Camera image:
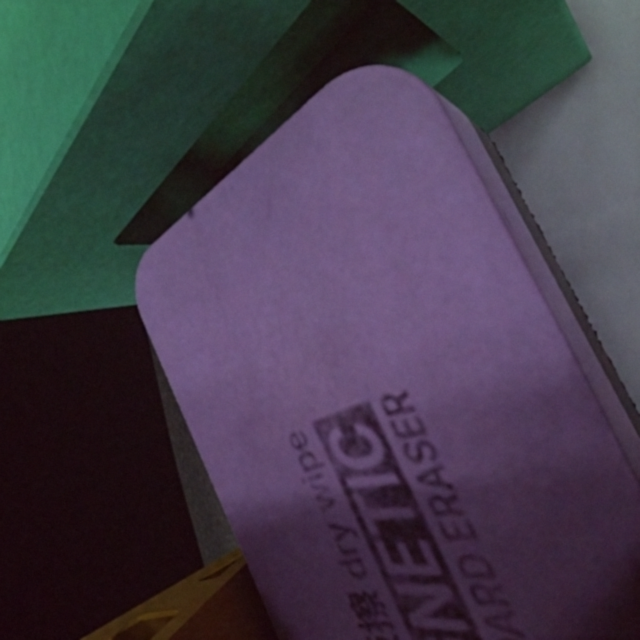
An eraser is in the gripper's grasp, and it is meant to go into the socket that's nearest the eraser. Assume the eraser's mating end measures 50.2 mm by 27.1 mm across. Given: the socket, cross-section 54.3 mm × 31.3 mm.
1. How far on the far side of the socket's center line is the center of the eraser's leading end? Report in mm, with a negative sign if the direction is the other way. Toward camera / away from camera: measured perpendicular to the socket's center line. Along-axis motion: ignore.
-4.5

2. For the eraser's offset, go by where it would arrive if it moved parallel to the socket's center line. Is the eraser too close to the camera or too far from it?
Too close

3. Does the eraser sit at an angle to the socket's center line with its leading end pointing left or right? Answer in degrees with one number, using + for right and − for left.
-1.3

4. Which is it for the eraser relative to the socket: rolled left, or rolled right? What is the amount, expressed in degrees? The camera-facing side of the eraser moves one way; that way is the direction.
Right, 5.6°

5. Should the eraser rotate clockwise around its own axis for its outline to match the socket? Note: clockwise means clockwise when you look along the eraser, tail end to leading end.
No

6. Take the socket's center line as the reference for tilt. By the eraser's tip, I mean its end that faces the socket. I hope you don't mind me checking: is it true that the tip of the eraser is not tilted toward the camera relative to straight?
No

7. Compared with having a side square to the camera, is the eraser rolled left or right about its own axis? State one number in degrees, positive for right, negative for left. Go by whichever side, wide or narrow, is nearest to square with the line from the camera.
-27.9

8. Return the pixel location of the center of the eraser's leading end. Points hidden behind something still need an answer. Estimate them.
[286, 178]

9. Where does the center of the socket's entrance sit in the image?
[277, 157]

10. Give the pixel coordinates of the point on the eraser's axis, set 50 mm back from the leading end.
[443, 502]

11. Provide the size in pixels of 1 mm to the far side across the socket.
3.2

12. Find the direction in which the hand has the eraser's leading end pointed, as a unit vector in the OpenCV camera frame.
[-0.43, -0.90, 0.10]

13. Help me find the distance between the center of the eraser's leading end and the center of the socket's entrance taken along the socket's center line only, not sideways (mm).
5.9 mm

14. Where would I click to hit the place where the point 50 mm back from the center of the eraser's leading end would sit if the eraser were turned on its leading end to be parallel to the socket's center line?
[438, 512]

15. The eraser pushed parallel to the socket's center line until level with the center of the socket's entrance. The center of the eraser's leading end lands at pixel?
[271, 143]
